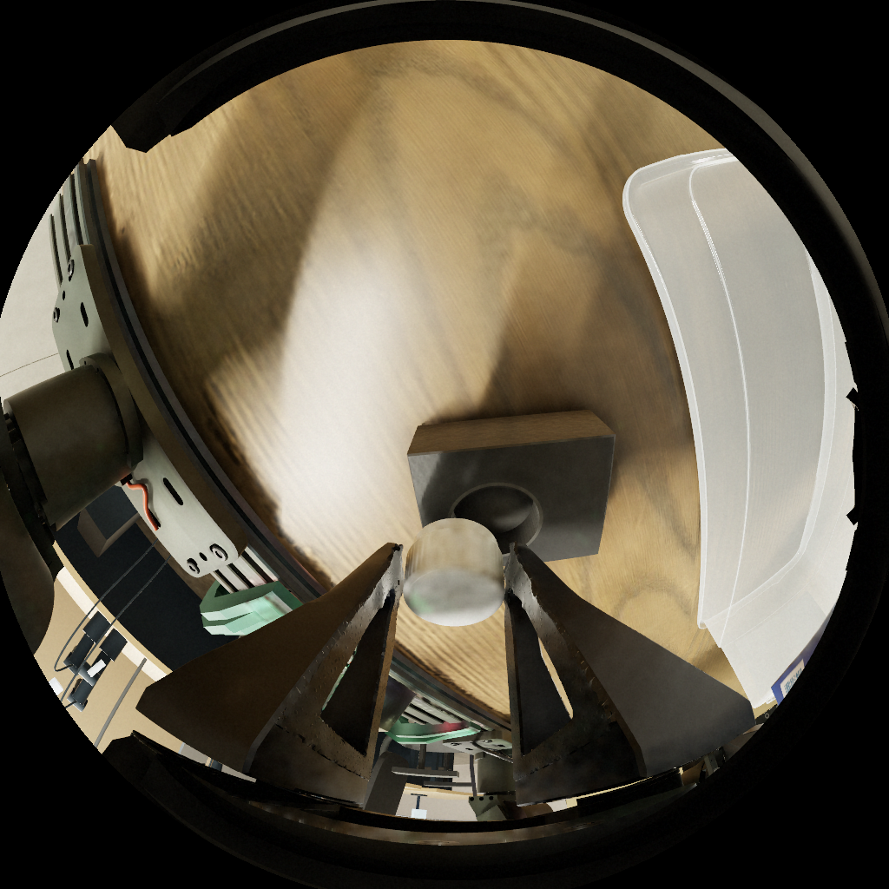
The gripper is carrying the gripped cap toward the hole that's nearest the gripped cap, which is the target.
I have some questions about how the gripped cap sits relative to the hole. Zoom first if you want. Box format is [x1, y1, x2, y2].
[310, 370, 580, 640]
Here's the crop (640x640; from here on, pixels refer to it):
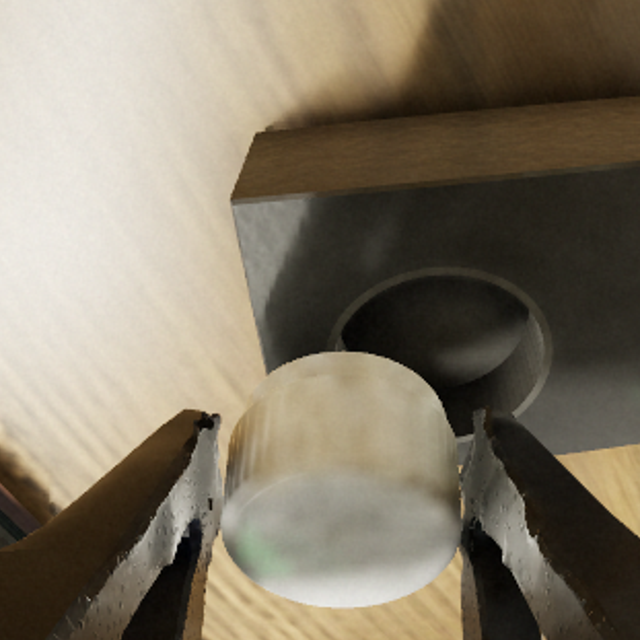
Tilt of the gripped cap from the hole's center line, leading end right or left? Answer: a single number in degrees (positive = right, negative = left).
-1
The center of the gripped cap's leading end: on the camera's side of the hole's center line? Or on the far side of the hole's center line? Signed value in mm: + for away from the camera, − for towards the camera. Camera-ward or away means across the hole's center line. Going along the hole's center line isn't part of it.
4
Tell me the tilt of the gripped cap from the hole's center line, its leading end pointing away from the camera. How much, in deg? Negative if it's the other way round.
1
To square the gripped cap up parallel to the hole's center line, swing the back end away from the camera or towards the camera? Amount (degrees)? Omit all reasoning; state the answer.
away, 1°
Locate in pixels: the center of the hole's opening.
[439, 364]
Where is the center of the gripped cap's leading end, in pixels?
[343, 431]
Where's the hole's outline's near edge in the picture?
[440, 274]
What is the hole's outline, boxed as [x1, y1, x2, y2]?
[334, 275, 544, 439]
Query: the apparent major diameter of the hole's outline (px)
211 px
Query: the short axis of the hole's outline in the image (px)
163 px
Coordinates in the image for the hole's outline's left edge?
[333, 368]
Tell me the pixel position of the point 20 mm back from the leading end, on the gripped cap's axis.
[341, 539]
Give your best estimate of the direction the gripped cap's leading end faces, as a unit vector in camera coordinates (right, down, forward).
[0.04, -0.39, 0.92]
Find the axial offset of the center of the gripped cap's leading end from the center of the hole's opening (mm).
10 mm
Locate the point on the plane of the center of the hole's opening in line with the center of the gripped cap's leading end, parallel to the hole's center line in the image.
[346, 386]
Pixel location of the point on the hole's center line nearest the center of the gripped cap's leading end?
[444, 409]
